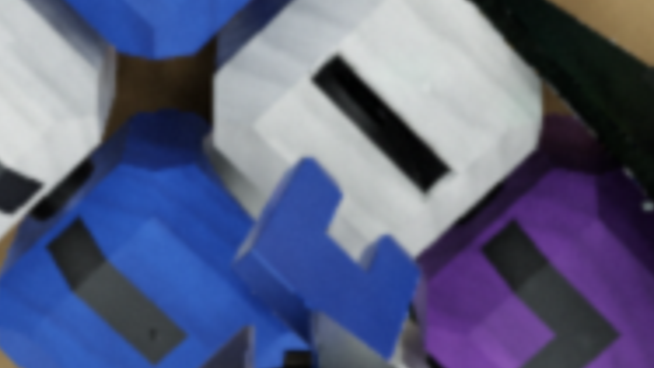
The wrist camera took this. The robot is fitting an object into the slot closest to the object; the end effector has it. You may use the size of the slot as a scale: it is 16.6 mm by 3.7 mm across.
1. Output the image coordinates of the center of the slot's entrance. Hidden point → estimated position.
(382, 126)

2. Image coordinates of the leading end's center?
(359, 210)

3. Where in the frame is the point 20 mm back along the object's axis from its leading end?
(313, 311)

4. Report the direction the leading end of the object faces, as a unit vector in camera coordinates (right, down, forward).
[0.18, -0.37, 0.91]

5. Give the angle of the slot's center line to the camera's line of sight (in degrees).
17 degrees

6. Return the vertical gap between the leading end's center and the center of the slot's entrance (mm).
8 mm

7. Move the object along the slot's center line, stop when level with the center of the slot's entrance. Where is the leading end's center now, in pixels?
(354, 183)

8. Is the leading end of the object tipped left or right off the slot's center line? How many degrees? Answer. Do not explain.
Right, 16 degrees

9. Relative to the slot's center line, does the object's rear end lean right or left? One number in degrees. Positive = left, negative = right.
16

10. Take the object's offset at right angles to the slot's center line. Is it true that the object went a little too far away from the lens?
Yes

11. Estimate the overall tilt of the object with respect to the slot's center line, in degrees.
16 degrees
